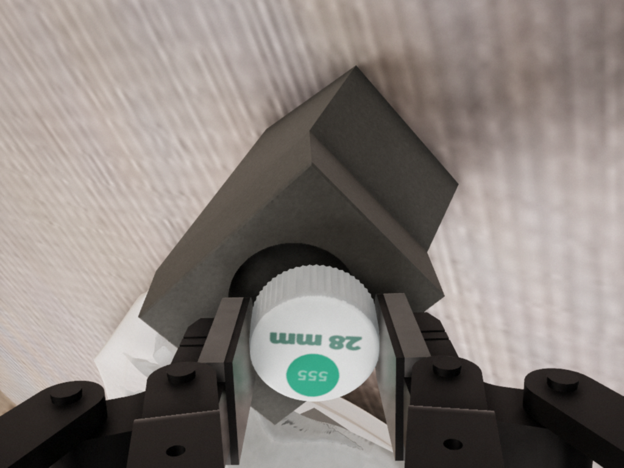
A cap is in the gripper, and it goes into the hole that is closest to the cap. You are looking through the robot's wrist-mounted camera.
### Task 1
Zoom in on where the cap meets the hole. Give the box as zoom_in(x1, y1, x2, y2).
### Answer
zoom_in(160, 130, 460, 430)
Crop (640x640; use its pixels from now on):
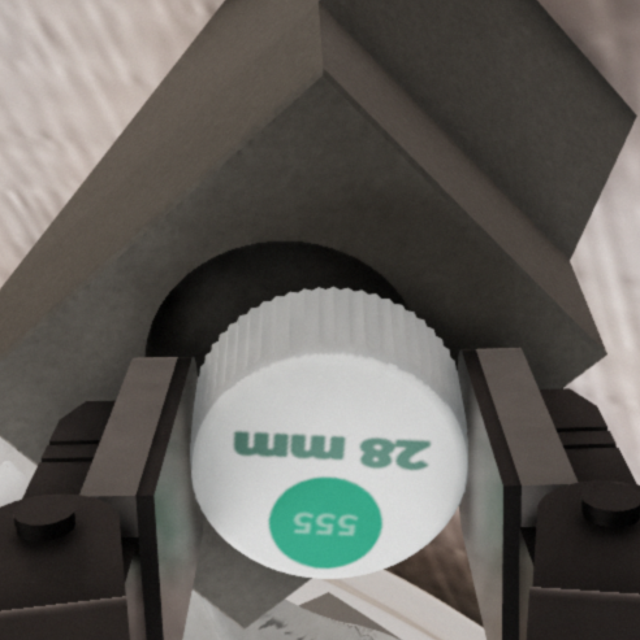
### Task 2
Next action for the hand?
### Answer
Shift the cap 5.1 mm left and 2.8 mm closer to the camera. Then push it straight in.
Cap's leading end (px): (328, 403)
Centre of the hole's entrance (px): (284, 365)
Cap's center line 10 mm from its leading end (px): (329, 453)
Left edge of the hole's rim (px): (144, 369)
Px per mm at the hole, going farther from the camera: 7.3
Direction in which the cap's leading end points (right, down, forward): [-0.01, -0.43, 0.90]
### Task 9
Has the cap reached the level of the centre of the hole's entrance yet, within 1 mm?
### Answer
No
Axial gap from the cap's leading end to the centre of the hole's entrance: 4.2 mm
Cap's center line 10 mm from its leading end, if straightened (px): (331, 453)
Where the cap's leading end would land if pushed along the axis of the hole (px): (327, 384)
